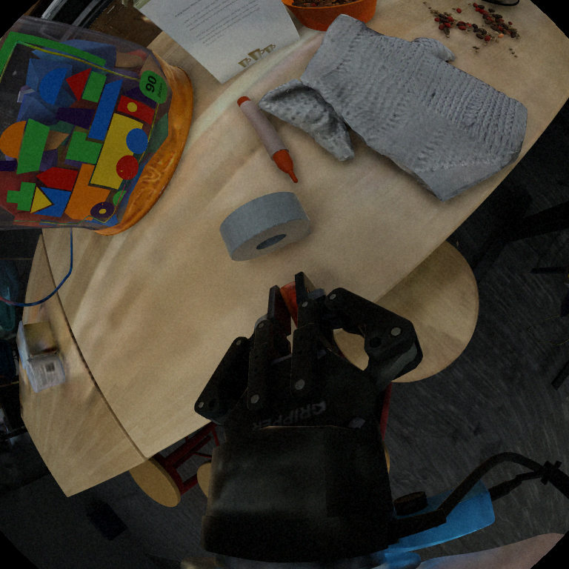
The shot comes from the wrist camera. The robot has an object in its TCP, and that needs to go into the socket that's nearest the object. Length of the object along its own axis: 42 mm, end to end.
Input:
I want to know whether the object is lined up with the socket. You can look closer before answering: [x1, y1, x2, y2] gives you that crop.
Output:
[230, 210, 330, 310]
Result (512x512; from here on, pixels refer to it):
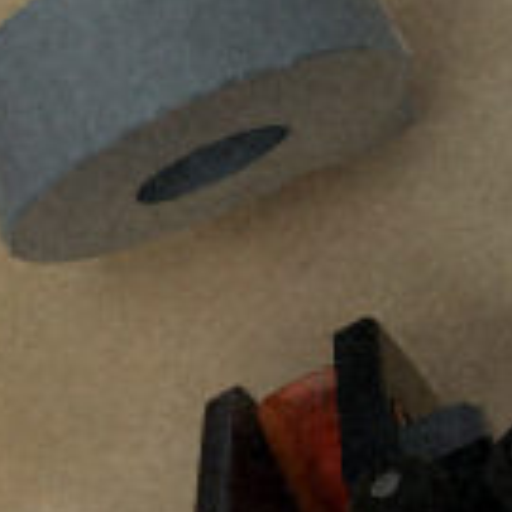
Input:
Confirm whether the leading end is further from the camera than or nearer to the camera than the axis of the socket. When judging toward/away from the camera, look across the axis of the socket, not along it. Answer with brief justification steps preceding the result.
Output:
Leading end at (314, 382), socket at (213, 164)
Gap along the axis ≈ 33.5 mm
Pushed straight in, it lands at (223, 185)
Its miss has a component of 23.3 px further from the camera
Scale that way ≈ 1.65 px/mm
Offset = 23.3 / 1.65 = 14.1 mm
Final answer: further
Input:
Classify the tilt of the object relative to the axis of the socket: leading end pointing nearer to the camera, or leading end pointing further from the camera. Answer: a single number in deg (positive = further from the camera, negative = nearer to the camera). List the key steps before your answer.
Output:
If it were straight, the object would be seen about 86° from end-on
It's seen about 80° from end-on
Its tail end leans 86 - 80 = 6° nearer to the camera, so its leading end points further from the camera
Final answer: +6
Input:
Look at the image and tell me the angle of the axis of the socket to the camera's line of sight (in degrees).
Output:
75
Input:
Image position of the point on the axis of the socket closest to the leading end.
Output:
(312, 375)
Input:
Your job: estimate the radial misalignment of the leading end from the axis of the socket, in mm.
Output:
14.1
